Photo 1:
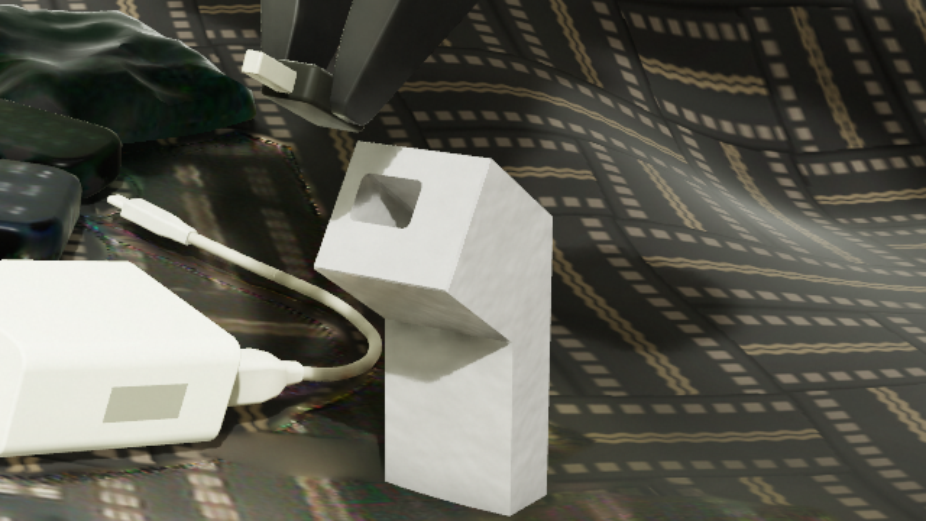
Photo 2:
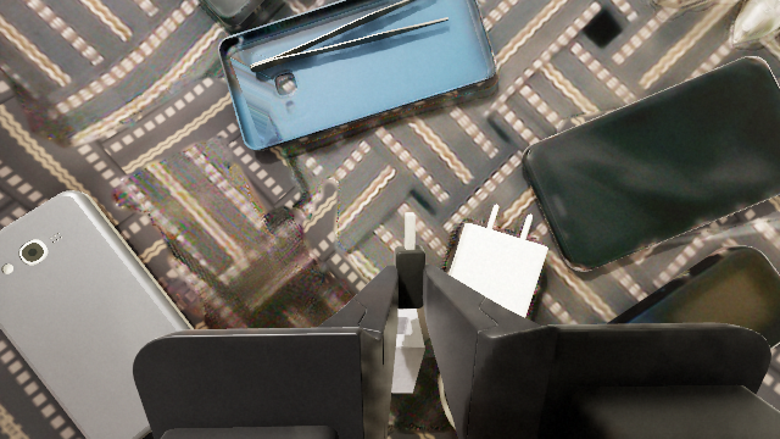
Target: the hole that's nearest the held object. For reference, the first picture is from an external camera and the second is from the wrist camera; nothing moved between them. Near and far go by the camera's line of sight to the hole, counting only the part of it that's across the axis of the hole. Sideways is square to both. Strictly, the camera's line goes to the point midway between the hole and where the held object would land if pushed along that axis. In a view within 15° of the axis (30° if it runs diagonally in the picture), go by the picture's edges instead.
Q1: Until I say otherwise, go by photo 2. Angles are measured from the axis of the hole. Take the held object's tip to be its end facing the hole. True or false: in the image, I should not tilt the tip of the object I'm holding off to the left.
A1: False

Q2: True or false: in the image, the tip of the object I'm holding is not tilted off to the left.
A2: True

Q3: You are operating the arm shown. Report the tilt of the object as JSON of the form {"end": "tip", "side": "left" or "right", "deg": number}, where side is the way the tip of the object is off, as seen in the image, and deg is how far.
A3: {"end": "tip", "side": "right", "deg": 10}

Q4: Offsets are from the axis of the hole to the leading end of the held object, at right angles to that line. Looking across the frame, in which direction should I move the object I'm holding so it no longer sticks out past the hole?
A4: To the left.

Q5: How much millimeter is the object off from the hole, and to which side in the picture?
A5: 3.4 mm to the right

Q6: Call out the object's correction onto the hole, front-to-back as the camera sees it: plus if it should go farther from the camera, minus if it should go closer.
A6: +8.6 mm

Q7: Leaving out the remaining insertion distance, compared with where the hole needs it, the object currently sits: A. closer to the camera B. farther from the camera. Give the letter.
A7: A

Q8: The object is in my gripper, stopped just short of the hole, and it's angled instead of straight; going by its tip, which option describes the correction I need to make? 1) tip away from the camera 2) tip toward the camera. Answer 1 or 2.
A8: 1

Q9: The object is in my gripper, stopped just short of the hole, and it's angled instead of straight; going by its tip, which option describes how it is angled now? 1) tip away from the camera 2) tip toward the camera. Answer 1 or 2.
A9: 2

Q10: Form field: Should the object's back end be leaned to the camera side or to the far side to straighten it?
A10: The back end should be leaned 7° to the camera side.

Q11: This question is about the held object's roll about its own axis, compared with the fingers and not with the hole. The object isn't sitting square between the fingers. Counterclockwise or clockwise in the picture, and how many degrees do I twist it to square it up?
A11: Clockwise, 4°

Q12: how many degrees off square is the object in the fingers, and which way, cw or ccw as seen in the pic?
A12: 4° ccw
